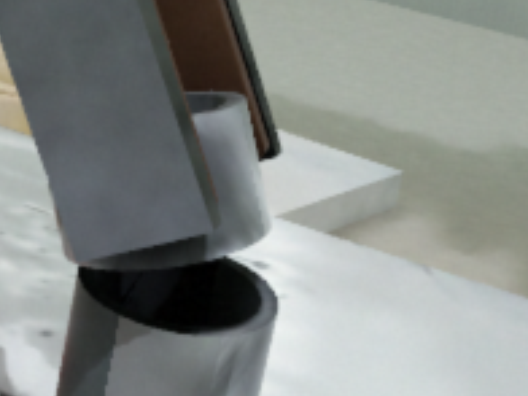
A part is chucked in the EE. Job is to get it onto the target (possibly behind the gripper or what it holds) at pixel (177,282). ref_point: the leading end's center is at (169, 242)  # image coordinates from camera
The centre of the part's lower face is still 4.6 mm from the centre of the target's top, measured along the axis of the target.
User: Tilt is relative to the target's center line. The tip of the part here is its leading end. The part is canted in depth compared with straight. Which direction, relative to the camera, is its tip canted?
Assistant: Toward the camera

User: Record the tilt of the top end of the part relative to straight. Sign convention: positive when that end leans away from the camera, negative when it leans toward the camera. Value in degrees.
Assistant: 9°

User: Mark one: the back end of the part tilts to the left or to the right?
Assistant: left

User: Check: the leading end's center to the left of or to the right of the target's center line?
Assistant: left

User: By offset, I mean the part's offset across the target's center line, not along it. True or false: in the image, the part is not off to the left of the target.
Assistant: False

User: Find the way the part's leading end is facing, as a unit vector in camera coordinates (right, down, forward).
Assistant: [0.18, 0.98, 0.08]

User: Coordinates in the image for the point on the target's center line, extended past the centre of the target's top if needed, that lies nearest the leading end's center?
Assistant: (182, 248)

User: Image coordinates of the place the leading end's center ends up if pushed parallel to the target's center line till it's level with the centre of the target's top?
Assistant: (163, 276)

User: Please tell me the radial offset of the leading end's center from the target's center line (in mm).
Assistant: 2.0
